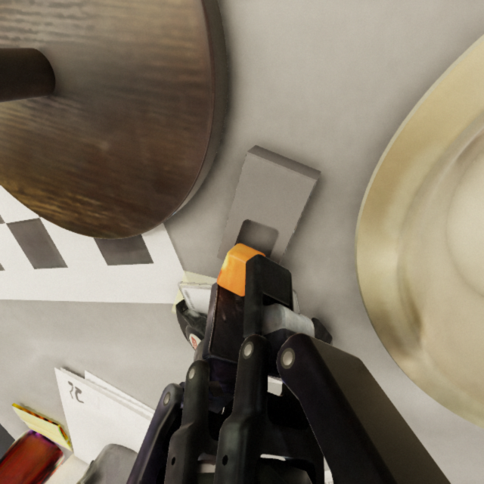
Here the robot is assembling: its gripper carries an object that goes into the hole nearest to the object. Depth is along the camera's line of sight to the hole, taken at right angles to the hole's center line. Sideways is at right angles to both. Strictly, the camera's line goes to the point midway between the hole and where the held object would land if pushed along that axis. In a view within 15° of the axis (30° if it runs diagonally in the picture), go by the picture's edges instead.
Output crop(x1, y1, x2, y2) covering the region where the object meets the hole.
crop(180, 190, 300, 310)
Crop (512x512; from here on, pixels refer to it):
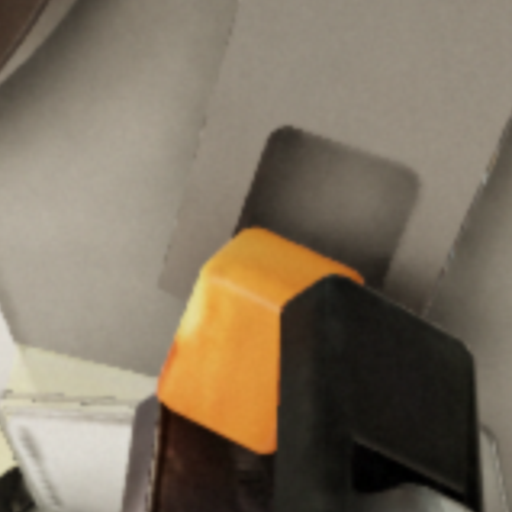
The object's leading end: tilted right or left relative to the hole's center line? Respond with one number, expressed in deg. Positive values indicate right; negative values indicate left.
+8.7
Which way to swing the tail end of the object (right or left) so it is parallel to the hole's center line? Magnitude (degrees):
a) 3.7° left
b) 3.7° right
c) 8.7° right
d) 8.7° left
c
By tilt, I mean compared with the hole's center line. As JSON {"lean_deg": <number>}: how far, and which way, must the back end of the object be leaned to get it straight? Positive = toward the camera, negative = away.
{"lean_deg": -4.1}
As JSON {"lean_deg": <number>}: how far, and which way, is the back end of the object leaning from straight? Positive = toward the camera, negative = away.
{"lean_deg": 4.1}
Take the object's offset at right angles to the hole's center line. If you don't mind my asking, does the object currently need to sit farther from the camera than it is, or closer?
closer
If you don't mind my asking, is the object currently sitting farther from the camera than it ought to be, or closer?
farther
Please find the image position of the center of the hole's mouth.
(317, 228)
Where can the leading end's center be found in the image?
(282, 315)
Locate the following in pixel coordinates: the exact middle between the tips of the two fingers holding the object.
(302, 376)
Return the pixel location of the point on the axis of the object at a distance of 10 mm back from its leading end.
(242, 352)
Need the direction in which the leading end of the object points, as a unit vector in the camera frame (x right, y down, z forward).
[0.45, -0.35, 0.82]
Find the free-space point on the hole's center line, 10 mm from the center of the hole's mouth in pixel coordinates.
(286, 275)
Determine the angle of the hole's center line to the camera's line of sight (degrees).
36.0
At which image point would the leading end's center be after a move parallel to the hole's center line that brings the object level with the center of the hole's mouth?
(289, 303)
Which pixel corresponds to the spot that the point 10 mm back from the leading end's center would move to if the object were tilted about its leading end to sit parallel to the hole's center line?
(250, 365)
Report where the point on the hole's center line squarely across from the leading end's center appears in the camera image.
(309, 239)
